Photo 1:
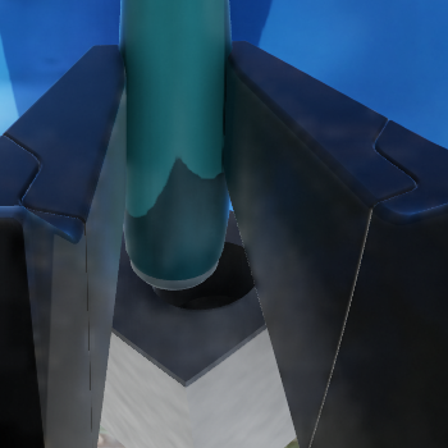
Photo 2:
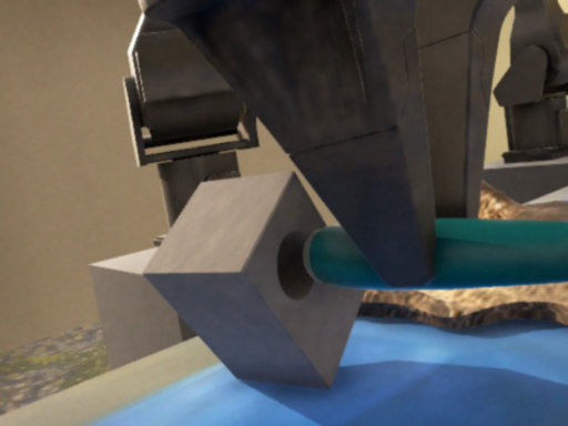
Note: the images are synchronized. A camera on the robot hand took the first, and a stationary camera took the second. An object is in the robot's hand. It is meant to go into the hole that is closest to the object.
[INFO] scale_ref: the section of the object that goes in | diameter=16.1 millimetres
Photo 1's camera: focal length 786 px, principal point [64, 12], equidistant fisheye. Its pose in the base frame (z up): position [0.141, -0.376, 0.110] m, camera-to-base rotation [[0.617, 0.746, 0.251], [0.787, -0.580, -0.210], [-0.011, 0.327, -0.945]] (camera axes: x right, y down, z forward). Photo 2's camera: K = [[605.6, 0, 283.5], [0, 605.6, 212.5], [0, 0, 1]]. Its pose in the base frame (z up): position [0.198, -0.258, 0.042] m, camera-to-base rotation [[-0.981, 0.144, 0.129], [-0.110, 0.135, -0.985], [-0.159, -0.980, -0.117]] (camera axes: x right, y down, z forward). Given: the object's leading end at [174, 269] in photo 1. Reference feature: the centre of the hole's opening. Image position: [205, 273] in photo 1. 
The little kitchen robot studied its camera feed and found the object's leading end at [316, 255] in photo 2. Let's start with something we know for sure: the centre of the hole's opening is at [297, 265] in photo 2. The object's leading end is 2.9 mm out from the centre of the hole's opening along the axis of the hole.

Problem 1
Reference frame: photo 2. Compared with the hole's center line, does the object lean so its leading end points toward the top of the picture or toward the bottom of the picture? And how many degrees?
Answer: 0.6° up
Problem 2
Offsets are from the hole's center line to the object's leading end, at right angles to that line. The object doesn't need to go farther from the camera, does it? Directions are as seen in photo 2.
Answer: No, it doesn't.
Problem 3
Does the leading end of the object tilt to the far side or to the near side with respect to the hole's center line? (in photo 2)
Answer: far side
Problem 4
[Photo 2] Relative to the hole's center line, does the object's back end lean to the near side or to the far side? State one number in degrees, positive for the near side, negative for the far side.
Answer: 7.2
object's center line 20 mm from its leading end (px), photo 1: [175, 160]
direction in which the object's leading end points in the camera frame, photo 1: [0.06, 0.94, 0.34]
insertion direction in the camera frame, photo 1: [0.18, 0.93, 0.32]
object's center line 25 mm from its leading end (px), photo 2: [401, 254]
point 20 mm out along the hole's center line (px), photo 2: [368, 264]
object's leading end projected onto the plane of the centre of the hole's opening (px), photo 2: [306, 256]
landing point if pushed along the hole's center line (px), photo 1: [176, 283]
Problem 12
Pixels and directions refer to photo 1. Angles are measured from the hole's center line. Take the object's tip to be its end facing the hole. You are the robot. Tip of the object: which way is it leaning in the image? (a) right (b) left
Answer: b
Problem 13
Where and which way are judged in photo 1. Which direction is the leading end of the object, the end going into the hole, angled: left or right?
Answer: left
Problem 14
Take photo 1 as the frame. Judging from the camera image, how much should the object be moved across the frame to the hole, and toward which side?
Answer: 5 mm toward the right
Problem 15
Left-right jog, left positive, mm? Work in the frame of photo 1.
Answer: -5 mm
